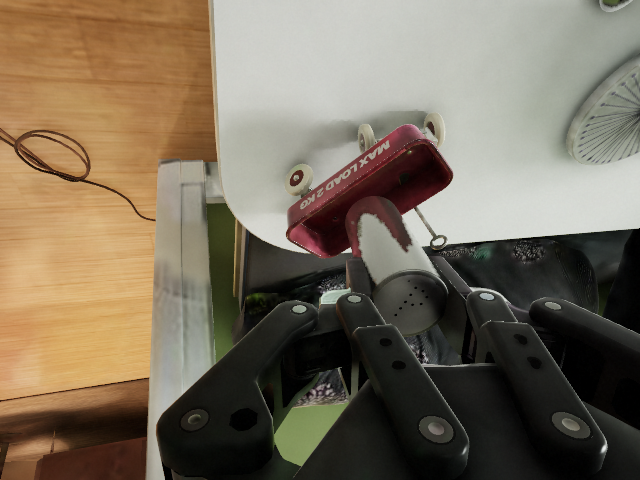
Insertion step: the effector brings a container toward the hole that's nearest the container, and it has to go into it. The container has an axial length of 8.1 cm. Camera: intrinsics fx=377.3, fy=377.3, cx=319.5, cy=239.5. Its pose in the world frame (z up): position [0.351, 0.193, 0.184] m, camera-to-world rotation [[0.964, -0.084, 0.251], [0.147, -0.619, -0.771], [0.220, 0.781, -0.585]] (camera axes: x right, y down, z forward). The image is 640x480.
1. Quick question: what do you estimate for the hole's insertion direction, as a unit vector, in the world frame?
[0.00, 0.00, -1.00]

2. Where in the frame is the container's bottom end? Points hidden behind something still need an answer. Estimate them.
[372, 221]

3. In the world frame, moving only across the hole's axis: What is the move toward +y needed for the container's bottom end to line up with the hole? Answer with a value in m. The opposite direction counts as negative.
-0.002

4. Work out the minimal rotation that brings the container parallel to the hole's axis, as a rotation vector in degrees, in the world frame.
[26, 13, 0]

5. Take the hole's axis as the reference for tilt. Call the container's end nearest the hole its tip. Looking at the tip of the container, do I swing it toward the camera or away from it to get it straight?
Toward

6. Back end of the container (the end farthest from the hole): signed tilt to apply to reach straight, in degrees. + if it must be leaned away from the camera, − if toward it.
28.8°

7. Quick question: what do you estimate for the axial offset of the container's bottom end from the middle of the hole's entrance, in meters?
0.012 m

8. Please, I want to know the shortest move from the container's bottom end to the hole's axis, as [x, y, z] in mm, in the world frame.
[1.7, -1.6, 0.0]

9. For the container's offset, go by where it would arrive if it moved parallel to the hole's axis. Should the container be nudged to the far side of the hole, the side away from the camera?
Yes

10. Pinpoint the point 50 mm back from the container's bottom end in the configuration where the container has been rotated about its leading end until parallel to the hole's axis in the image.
[402, 297]

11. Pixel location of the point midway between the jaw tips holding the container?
[392, 275]

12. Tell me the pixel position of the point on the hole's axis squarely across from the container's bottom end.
[374, 223]

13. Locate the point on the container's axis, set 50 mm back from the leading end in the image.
[391, 264]

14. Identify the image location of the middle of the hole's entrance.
[368, 208]

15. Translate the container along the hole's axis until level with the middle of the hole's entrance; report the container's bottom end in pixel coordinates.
[366, 206]

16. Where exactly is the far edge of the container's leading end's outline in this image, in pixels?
[381, 243]

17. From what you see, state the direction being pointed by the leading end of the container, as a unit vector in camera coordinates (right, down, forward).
[-0.05, -0.44, 0.90]
